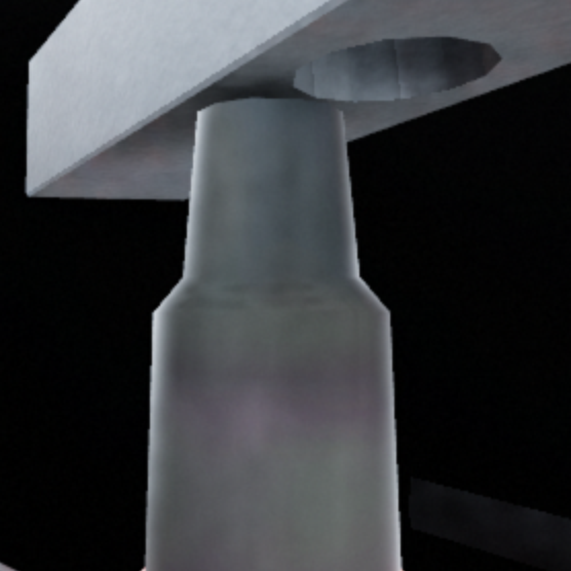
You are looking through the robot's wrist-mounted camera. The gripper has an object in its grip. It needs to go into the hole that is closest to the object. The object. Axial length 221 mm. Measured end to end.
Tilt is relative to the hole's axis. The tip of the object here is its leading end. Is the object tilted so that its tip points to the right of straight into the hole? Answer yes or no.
yes

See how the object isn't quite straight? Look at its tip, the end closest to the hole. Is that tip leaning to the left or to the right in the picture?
Right

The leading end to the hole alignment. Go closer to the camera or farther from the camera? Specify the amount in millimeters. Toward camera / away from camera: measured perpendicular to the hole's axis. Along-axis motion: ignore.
closer, 3 mm

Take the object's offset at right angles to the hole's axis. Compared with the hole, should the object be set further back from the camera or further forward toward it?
Further forward

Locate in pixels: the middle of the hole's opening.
(394, 73)

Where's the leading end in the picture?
(270, 116)

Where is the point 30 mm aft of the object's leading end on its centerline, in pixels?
(271, 458)

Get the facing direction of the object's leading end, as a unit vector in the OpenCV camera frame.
[0.00, -0.97, 0.25]

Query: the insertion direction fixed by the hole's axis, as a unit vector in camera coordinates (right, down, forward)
[-0.06, -0.96, 0.26]

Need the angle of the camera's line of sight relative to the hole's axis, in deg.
73°

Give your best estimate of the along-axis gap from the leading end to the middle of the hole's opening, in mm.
2 mm

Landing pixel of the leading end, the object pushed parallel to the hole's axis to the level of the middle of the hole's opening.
(268, 92)

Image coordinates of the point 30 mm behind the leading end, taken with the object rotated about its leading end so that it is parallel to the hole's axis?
(292, 458)

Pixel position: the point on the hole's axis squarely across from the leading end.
(397, 98)
